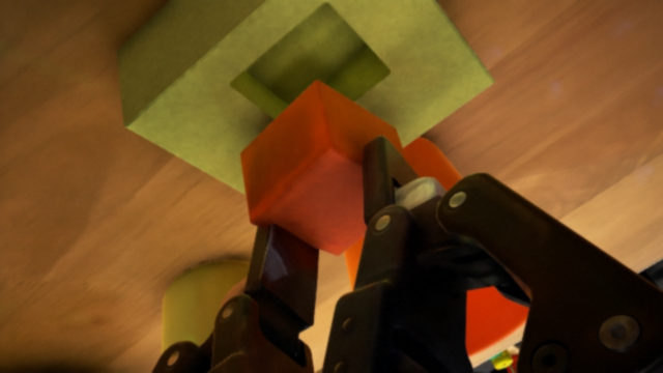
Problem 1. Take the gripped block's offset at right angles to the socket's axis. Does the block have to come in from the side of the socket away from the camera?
Yes
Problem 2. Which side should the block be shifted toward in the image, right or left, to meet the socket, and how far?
Right, 5.7 mm
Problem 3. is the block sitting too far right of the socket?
no
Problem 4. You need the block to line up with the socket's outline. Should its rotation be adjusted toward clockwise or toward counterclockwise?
It should be adjusted toward clockwise.
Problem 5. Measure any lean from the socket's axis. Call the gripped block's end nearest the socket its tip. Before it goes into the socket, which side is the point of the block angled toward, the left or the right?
It's angled toward the right.
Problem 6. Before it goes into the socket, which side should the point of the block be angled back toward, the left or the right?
It should be angled back toward the left.
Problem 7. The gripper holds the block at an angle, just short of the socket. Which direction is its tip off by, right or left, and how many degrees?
Right, 6.1 degrees
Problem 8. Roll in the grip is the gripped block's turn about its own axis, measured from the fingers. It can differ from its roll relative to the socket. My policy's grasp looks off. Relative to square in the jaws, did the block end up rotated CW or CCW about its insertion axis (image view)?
CCW
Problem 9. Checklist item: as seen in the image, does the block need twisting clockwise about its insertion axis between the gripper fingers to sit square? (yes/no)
Yes
